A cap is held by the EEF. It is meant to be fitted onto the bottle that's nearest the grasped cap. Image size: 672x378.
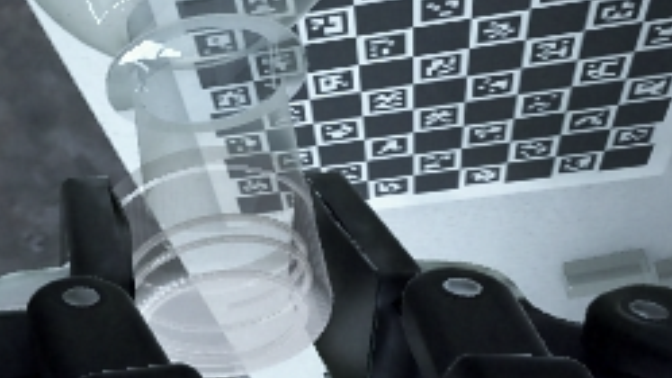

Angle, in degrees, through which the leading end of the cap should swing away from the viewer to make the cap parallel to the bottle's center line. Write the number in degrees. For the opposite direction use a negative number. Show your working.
If it were straight, the cap would be seen about 64° from end-on
It's seen about 54° from end-on
Its back end leans 64 - 54 = 10° toward the viewer, so its leading end points away from the viewer
So: -10

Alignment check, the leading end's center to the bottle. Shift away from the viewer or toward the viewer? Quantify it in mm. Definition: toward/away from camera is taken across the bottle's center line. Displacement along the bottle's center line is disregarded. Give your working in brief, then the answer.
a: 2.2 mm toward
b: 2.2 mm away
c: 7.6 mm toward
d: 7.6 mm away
Leading end at (205, 214), bottle at (207, 89)
Gap along the axis ≈ 19.9 mm
Pushed straight on, it lands at (188, 100)
Its miss has a component of 7.4 px away from the viewer
Scale that way ≈ 3.38 px/mm
Offset = 7.4 / 3.38 = 2.2 mm
So: a
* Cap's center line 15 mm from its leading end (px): (219, 300)
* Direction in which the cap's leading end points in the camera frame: [-0.04, -0.76, 0.65]
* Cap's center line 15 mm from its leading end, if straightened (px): (219, 309)
